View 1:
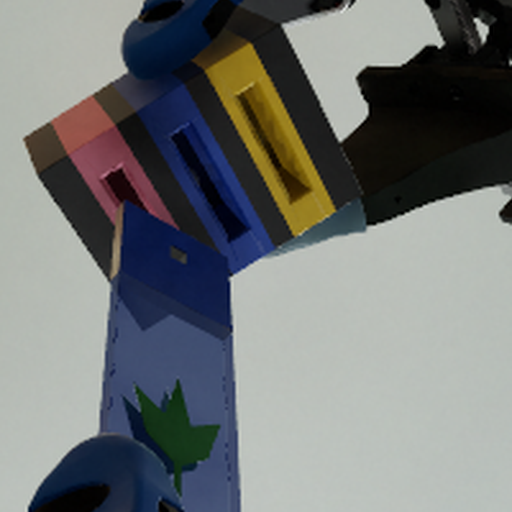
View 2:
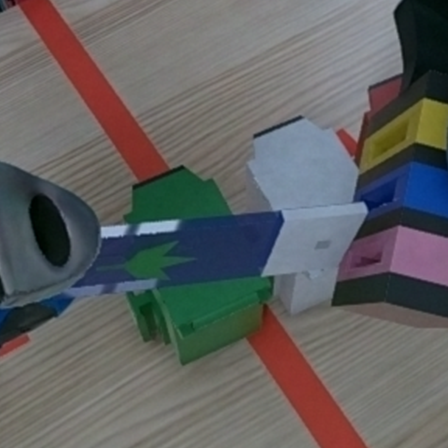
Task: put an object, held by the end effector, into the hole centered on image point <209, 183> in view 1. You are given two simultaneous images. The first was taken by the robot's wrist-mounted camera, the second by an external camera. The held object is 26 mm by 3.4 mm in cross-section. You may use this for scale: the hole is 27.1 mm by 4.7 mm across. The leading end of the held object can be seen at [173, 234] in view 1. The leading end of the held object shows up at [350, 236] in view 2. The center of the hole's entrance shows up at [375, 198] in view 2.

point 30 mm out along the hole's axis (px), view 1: [258, 238]
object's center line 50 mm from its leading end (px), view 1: [172, 422]
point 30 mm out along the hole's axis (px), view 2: [267, 170]
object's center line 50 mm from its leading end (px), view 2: [161, 256]
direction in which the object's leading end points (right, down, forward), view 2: [0.96, -0.10, 0.27]
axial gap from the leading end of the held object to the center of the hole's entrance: 0.5 cm
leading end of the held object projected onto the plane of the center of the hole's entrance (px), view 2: [370, 241]
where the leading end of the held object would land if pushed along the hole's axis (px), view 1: [167, 224]
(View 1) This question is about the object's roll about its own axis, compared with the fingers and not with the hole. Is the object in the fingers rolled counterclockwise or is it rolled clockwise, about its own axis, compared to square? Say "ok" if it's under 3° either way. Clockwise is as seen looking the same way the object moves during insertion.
counterclockwise
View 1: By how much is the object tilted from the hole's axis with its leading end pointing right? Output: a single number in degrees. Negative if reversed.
+14
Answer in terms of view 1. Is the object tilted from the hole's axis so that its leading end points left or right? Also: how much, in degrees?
right, 14°
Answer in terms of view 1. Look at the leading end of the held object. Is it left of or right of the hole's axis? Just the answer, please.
left
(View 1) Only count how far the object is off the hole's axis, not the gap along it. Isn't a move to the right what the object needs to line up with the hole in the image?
Yes
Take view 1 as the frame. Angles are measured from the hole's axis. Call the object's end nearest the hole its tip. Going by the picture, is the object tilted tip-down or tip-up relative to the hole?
tip-up
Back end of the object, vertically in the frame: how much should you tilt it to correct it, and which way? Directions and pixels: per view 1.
16°, up
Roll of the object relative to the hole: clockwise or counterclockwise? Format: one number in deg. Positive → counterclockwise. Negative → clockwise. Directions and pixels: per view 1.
+28
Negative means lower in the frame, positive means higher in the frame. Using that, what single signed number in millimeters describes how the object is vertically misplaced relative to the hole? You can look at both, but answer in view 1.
-8 mm
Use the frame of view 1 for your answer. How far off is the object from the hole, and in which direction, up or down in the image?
8 mm down
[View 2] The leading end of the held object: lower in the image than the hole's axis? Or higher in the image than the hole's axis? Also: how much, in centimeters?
lower, 1.1 cm
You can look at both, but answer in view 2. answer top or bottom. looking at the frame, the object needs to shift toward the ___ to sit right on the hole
top
